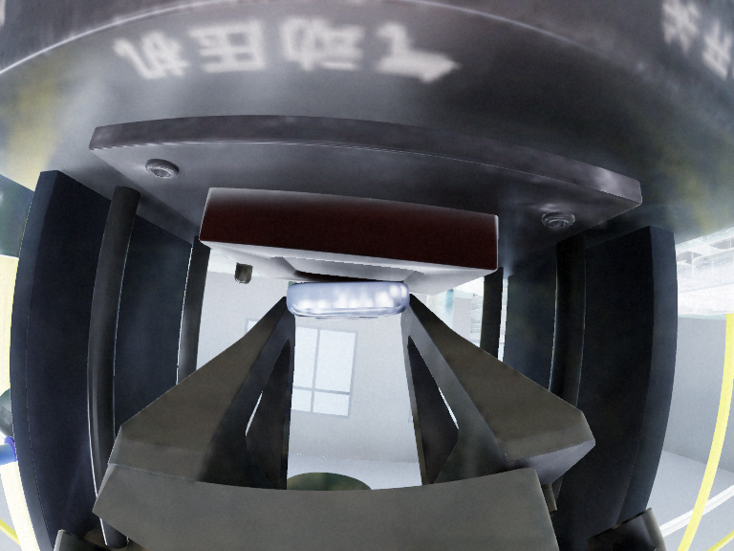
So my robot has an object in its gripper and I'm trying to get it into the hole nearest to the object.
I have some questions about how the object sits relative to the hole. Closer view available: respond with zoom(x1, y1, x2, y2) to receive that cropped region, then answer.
zoom(210, 130, 480, 400)
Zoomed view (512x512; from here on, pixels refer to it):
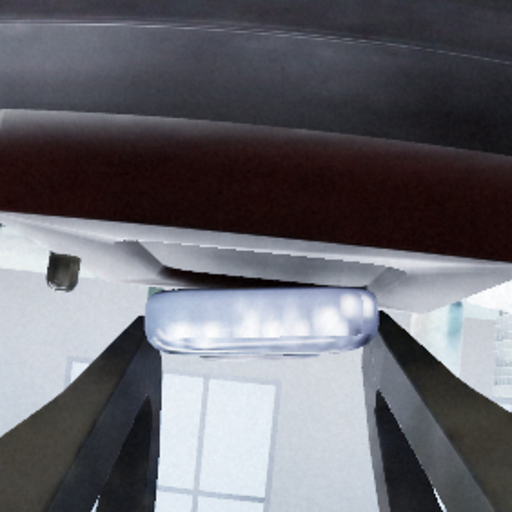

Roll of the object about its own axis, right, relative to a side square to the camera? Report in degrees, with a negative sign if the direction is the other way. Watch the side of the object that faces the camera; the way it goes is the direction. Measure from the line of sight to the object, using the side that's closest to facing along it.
2

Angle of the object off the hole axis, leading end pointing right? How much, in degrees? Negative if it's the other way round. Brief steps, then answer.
Leading end at (259, 298)
10 mm back along its center line: (260, 352)
If it were straight, that would be at (253, 351)
The difference has a component of 6.8 px right
At about 5.41 px/mm, that's 6.8 / 5.41 = 1.3 mm
Its rear end leans asin(1.3 / 10) = 7° that way, so its leading end points left
So: -7

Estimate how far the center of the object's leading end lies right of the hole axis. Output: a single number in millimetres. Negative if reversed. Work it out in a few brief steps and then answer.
Leading end at (259, 298), hole at (261, 276)
Gap along the axis ≈ 4.0 mm
Pushed straight in, it lands at (261, 277)
Its miss has a component of 0.2 px left
Scale that way ≈ 5.36 px/mm
Offset = 0.2 / 5.36 = 0.0 mm
So: 0.0
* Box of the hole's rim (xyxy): [100, 236, 418, 303]
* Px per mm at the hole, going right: 5.4
